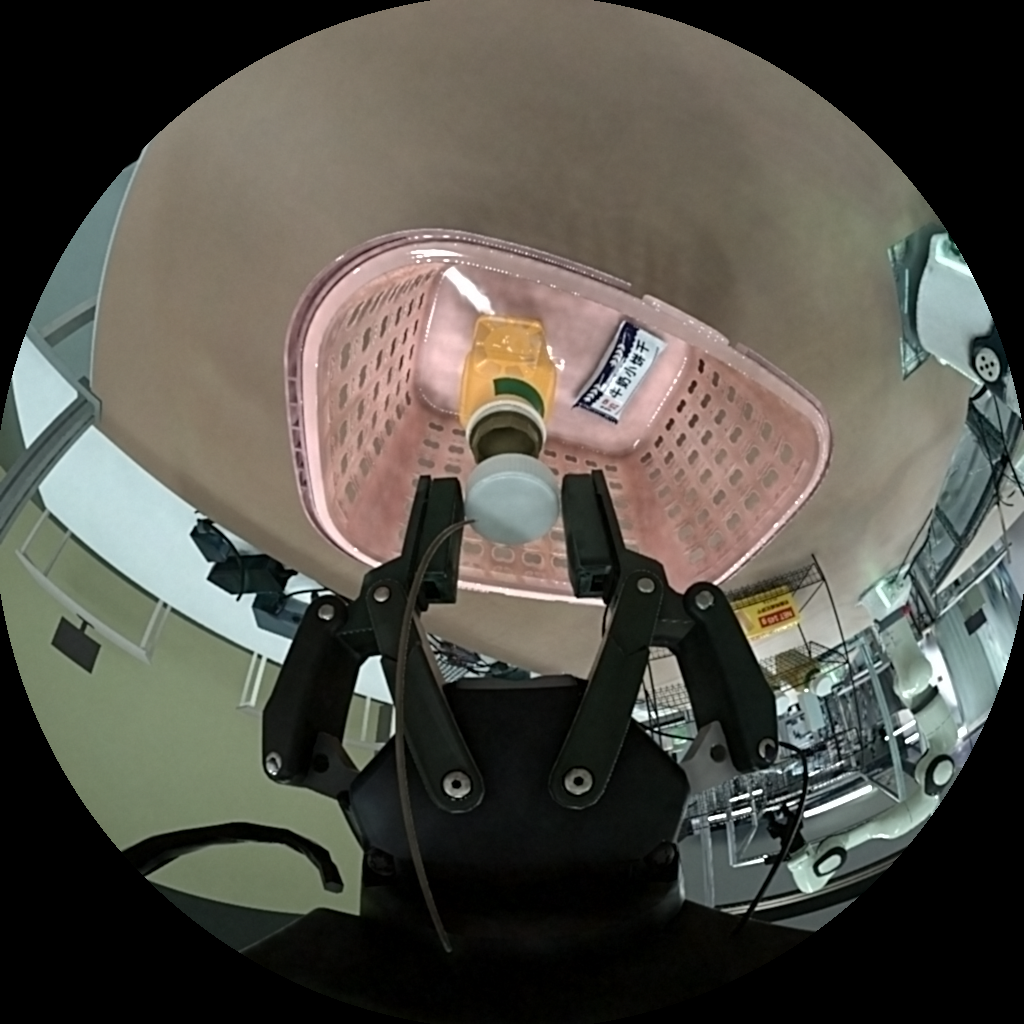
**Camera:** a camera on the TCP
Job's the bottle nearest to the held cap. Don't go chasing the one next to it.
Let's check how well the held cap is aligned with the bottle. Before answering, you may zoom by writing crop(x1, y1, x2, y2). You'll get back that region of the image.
crop(430, 370, 610, 550)
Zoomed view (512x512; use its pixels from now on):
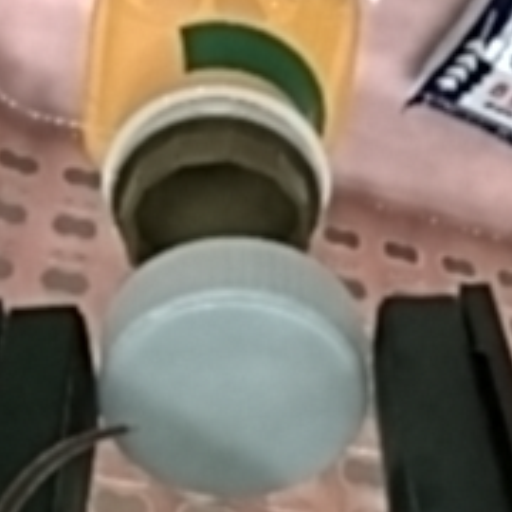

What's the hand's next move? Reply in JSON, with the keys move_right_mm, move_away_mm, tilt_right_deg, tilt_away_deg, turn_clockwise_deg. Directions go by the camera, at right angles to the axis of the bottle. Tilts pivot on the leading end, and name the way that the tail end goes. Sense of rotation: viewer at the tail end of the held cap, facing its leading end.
{"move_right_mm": -2.5, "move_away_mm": 3.1, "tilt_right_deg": 1, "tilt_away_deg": 5, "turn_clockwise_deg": 0}
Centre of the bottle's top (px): (216, 234)
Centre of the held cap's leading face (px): (233, 349)
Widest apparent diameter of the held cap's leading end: 264 px
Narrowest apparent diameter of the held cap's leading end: 208 px
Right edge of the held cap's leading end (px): (364, 348)
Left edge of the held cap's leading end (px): (101, 350)
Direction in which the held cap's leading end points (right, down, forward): [0.00, -0.66, 0.75]
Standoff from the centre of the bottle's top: 32.3 mm
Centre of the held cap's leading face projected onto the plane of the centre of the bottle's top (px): (230, 220)
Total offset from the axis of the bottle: 3.9 mm
